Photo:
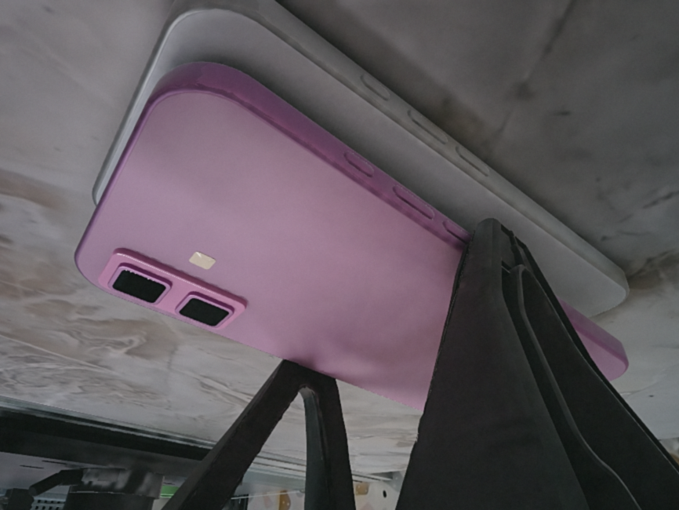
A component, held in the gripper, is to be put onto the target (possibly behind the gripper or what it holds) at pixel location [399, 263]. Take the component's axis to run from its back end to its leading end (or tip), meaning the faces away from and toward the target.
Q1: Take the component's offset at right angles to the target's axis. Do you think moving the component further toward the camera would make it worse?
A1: No

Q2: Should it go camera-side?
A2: Yes.

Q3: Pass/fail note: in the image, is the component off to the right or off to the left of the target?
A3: Off to the left

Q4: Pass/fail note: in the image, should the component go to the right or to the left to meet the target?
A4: To the right

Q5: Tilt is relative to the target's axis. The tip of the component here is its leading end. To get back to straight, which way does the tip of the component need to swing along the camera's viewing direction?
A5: Toward the camera

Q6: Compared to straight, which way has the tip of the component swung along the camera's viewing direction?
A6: Away from the camera
